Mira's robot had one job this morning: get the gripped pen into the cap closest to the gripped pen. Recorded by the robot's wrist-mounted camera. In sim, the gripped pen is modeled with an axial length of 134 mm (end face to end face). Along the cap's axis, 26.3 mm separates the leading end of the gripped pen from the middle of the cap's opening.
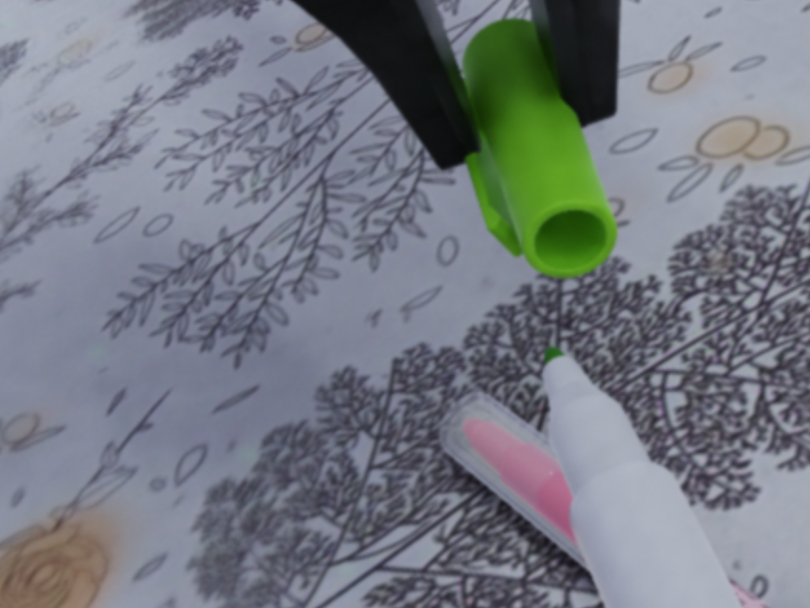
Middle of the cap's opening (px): (570, 240)
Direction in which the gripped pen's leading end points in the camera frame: [-0.23, -0.66, 0.72]
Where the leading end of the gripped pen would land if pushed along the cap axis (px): (505, 199)

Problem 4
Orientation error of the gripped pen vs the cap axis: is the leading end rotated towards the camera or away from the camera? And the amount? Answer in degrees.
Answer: Away, 1°

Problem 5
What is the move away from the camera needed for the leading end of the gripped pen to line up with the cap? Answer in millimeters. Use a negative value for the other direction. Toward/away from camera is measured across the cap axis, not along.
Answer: 8

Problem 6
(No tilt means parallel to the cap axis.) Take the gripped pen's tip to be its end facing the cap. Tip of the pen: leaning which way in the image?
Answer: Left

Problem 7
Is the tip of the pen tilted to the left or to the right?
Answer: The tip is tilted to the left.
